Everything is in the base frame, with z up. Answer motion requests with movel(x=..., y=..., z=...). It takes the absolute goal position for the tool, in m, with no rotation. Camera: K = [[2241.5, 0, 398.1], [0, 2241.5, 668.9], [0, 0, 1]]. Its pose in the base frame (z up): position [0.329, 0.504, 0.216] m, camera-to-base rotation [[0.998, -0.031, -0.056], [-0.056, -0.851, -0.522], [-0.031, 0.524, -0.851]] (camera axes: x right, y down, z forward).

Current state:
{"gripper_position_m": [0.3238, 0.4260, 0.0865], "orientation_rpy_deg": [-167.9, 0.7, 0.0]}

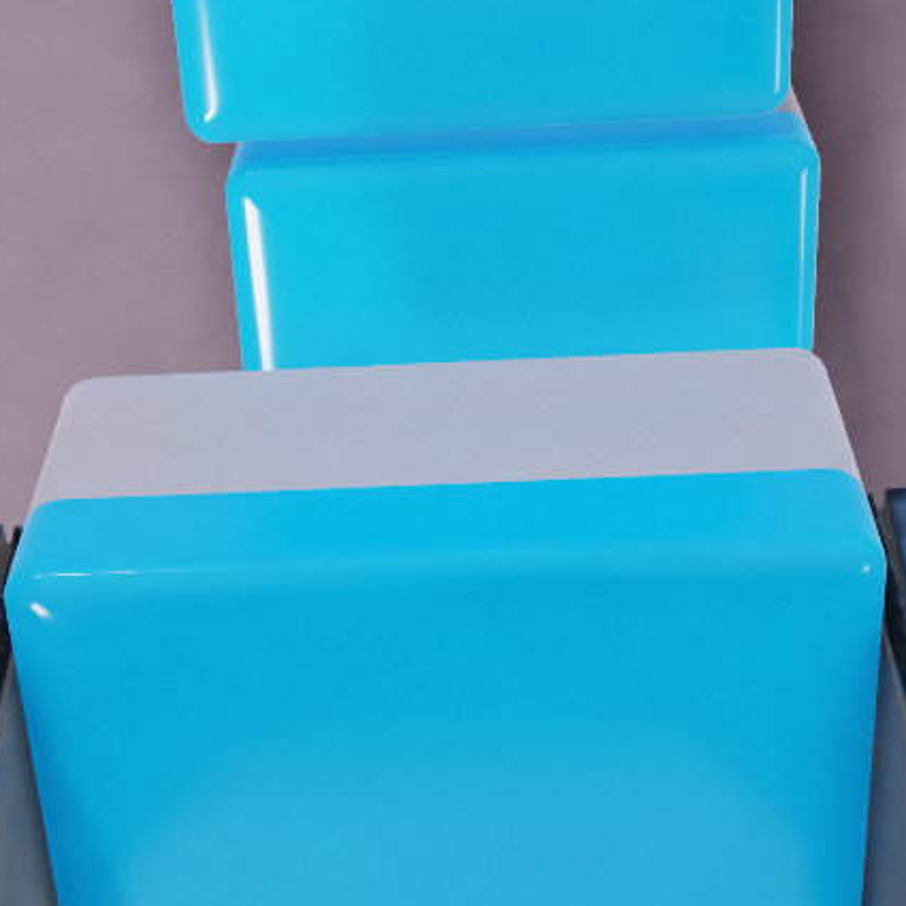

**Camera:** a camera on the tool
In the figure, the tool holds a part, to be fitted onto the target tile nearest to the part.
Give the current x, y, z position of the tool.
[0.3238, 0.4260, 0.0865]
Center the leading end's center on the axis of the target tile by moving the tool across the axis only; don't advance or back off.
movel(x=0.3297, y=0.4235, z=0.0865)
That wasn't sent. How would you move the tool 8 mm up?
movel(x=0.3238, y=0.4260, z=0.0945)
